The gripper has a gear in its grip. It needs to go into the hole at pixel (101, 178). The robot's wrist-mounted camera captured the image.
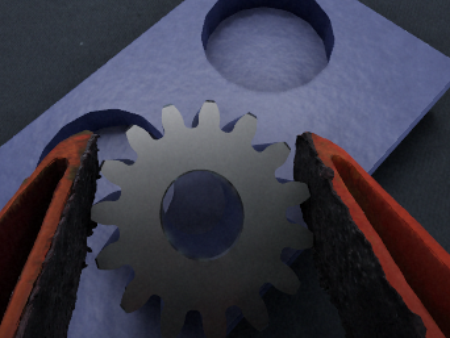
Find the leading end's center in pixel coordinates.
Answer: (193, 200)

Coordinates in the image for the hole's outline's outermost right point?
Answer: (175, 175)

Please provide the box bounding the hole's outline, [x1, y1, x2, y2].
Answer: [31, 108, 174, 262]

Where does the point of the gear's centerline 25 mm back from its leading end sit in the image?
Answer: (201, 213)

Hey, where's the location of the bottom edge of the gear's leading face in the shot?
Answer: (196, 300)

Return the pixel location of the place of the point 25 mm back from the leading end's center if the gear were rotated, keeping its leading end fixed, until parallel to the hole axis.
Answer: (180, 172)

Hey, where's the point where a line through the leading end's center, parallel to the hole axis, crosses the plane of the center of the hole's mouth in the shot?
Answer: (199, 212)

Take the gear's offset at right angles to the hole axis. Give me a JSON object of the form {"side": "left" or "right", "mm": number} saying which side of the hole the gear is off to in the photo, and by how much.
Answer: {"side": "right", "mm": 28.6}

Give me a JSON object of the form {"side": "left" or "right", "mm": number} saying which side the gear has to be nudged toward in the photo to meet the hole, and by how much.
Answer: {"side": "left", "mm": 28.6}

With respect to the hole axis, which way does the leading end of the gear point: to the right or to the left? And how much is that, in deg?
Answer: Left, 8°

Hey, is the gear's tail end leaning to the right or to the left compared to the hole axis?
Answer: Right

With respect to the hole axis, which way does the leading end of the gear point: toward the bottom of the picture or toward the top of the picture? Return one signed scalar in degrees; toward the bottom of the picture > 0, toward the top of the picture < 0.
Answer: -17

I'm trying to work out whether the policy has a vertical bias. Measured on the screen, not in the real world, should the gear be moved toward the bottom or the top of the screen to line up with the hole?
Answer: Top

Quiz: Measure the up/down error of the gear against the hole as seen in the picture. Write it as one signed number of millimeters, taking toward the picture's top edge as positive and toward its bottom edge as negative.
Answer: -10.2 mm

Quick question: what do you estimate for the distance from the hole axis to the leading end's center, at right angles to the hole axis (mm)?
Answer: 30.4 mm
